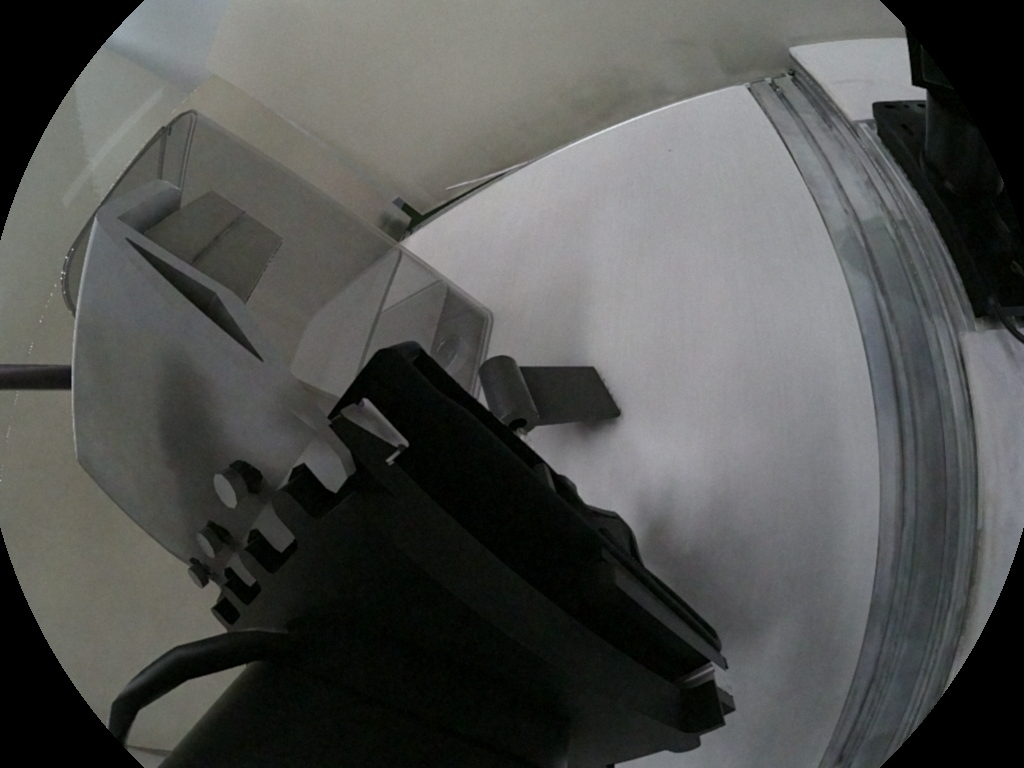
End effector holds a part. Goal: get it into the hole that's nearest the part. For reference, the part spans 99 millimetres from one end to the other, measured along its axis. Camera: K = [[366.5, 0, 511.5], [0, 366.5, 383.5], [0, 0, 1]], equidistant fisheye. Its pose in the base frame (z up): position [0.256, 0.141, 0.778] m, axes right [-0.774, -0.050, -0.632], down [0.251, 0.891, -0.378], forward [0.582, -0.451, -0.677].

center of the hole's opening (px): (517, 424)
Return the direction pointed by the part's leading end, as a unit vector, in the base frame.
[0.47, -0.88, -0.10]
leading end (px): (519, 428)
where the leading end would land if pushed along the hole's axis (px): (515, 416)
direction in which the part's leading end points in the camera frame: [-0.26, -0.62, 0.74]
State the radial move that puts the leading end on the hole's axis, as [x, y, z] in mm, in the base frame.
[3.5, 1.6, -6.6]
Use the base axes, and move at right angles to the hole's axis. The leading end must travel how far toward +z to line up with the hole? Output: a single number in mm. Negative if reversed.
-6.6
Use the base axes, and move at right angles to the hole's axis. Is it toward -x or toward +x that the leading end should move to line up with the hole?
+x
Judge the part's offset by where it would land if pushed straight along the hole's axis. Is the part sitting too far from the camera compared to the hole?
No
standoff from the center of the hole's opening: 8.1 mm
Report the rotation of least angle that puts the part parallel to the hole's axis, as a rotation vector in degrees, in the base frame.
[-5, -2, -4]
